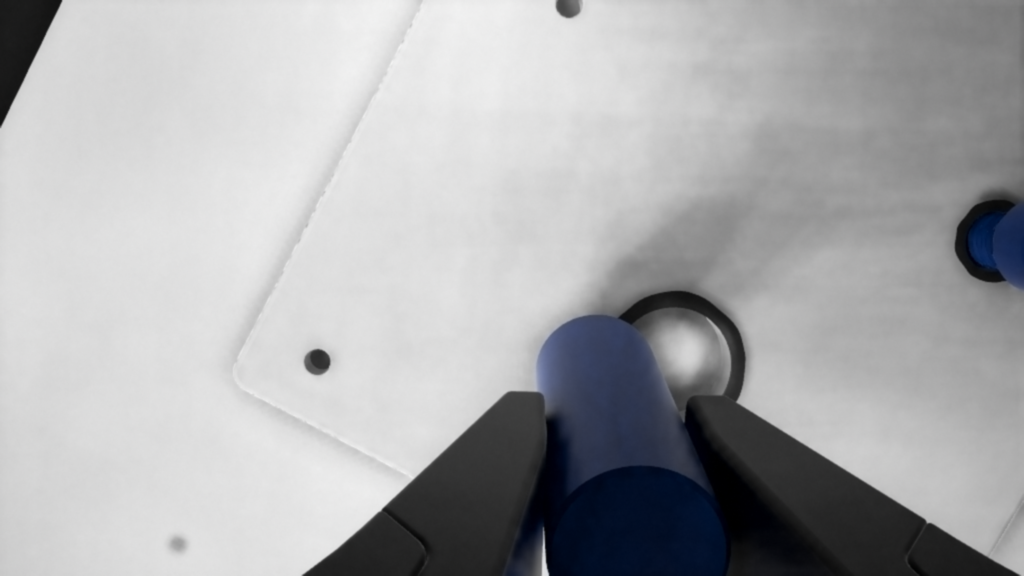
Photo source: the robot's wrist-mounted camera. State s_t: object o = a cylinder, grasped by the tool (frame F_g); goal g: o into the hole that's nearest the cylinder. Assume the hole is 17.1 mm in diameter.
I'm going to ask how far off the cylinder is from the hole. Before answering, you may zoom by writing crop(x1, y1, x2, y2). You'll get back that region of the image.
crop(370, 66, 880, 576)
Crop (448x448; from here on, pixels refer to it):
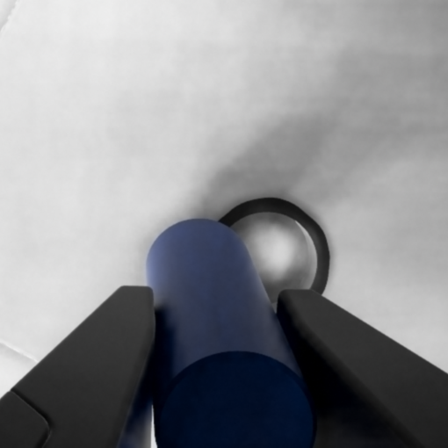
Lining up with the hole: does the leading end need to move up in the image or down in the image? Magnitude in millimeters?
Down, 0.9 mm
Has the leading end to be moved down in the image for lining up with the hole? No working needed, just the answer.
Yes
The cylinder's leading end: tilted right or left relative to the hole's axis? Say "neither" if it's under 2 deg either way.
neither
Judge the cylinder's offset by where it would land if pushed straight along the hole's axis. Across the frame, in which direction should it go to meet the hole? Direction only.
right
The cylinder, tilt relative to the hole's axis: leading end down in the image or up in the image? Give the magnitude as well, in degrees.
Up, 8 deg
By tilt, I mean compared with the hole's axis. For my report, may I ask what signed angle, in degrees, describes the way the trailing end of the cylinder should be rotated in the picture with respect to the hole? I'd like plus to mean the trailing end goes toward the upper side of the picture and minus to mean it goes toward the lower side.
+8°
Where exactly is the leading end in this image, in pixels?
[197, 268]
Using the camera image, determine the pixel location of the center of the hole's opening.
[266, 264]
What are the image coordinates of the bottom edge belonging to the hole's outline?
[265, 315]
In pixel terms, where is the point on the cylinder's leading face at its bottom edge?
[196, 317]
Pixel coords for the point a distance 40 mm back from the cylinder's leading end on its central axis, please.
[225, 385]
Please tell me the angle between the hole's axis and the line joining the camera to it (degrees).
14 deg
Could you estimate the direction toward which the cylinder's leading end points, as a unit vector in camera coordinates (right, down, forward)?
[0.01, -0.24, 0.97]
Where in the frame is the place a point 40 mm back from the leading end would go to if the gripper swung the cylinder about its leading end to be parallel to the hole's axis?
[232, 336]
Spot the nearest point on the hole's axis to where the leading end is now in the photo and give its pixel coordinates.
[275, 274]
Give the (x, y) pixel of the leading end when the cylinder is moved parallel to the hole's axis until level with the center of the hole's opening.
[193, 258]
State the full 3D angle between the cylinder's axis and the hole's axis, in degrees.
8 deg
